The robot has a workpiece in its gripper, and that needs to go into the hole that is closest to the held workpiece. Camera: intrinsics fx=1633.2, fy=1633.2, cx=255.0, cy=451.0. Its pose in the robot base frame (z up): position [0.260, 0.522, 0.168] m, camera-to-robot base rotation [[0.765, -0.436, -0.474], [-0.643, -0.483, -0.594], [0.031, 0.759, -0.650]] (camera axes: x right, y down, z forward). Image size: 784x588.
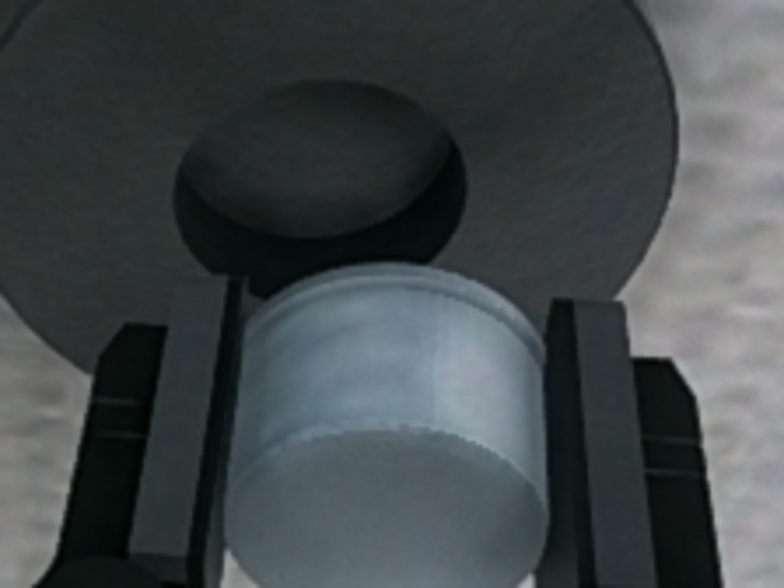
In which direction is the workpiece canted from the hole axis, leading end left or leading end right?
Right

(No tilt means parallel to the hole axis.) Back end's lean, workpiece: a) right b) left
b

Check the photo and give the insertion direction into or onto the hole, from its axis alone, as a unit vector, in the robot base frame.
[0.00, 0.00, -1.00]

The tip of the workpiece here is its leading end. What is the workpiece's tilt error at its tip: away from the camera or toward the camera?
The tip is off by 2° away from the camera.

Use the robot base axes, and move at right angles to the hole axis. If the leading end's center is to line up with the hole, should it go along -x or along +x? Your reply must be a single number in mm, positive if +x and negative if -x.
-5

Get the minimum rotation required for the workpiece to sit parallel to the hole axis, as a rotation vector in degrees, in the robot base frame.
[5, 4, 0]

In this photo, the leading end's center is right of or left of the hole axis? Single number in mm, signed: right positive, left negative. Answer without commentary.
6

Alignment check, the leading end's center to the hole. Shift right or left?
Left

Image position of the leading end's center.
(388, 381)

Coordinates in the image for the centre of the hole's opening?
(320, 200)

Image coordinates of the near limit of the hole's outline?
(306, 80)

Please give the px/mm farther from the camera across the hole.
6.4

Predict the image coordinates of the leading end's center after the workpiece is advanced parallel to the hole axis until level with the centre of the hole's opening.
(367, 196)
